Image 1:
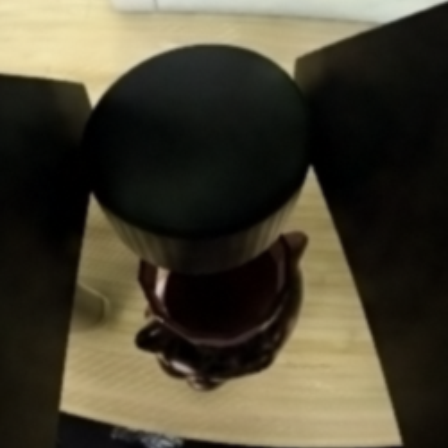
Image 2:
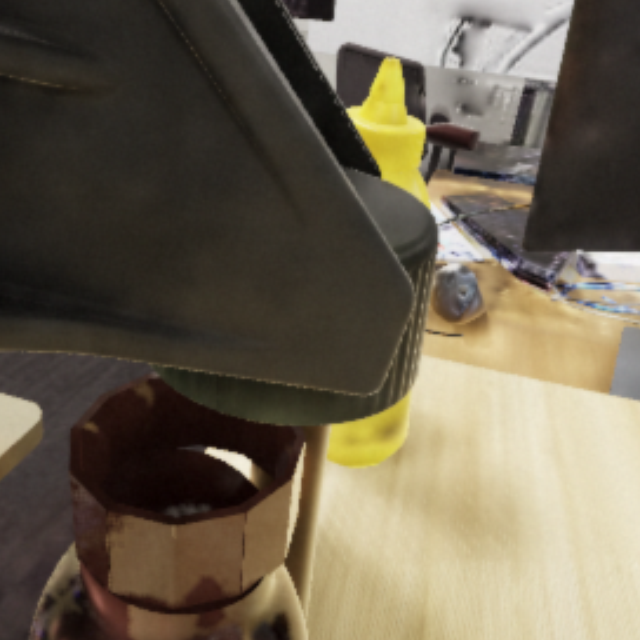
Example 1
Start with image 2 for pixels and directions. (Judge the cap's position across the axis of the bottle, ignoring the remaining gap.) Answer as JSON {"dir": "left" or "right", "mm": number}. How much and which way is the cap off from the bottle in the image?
{"dir": "right", "mm": 13}
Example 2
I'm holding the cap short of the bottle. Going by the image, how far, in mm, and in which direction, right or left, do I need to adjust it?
13 mm, left
